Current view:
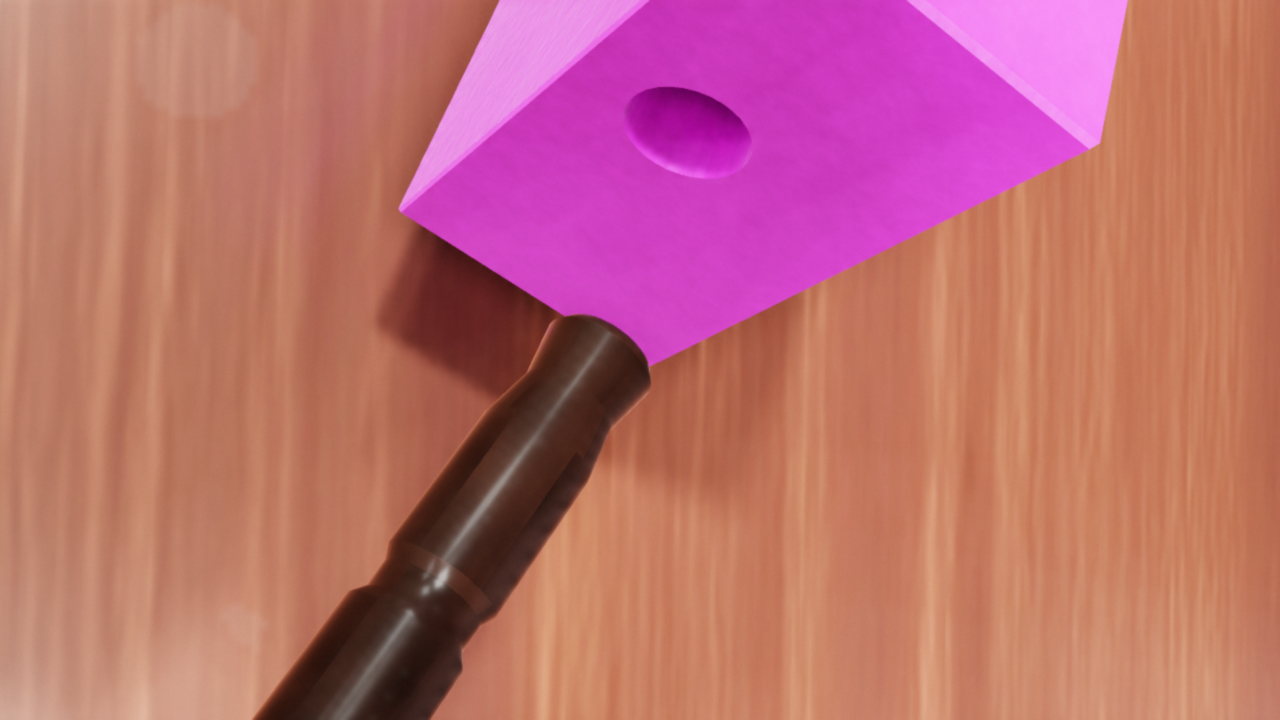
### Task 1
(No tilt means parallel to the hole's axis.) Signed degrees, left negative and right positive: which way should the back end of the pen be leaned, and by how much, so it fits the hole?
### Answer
+13°

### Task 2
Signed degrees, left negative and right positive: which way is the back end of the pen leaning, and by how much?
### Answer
-13°

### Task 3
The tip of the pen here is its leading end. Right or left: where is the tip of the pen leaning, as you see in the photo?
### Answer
right

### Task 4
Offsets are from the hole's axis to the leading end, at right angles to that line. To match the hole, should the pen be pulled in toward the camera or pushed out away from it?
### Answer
Pushed out

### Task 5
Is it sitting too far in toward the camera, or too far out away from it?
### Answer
Too far in toward the camera

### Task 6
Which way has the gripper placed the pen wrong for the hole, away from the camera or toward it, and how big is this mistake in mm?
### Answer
Toward the camera, 1.8 mm.
